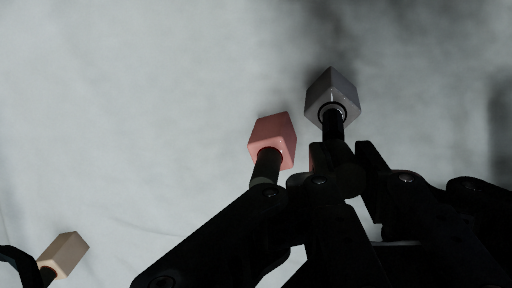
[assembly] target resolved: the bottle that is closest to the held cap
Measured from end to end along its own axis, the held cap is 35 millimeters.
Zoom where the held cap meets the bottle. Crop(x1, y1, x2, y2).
crop(290, 120, 410, 240)
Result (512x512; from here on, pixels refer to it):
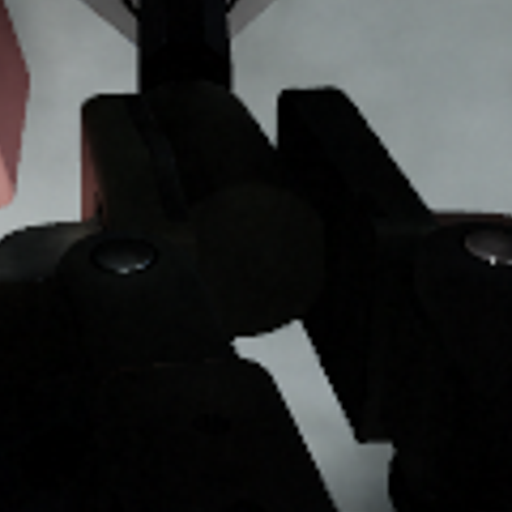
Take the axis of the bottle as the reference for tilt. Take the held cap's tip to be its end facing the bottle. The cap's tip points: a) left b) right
a
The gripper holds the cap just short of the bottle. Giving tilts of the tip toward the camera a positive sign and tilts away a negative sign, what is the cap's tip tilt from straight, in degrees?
-11.1°
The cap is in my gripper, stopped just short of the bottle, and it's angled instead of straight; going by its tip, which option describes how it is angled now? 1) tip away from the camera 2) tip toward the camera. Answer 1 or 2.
1
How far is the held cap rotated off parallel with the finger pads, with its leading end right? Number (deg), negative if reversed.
-0.1
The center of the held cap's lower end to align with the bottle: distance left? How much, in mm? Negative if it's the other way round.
-0.2
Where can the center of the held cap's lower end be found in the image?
(186, 145)
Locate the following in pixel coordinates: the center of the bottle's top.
(185, 83)
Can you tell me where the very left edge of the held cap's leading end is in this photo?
(116, 152)
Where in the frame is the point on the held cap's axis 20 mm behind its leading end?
(218, 207)
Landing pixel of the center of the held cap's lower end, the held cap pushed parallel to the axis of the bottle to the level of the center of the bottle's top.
(183, 83)
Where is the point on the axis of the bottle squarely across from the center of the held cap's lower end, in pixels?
(187, 146)
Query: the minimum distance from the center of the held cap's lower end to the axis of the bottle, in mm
0.2
